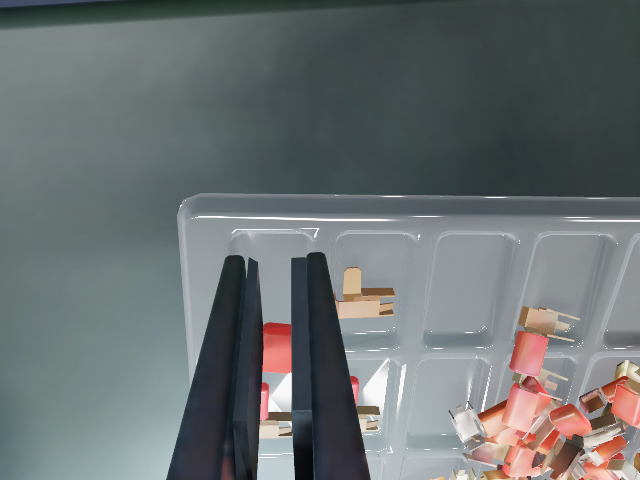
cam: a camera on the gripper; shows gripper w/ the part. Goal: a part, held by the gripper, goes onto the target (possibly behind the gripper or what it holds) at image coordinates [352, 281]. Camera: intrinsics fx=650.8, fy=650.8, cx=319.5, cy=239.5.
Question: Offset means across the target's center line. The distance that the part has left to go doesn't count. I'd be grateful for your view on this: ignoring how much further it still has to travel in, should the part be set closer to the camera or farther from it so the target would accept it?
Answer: farther
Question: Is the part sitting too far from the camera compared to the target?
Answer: No
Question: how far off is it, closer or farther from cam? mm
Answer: closer, 2.0 mm
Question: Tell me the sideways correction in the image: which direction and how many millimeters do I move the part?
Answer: Right, 18.8 mm
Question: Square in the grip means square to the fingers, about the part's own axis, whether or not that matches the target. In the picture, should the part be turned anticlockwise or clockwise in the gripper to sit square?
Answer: anticlockwise
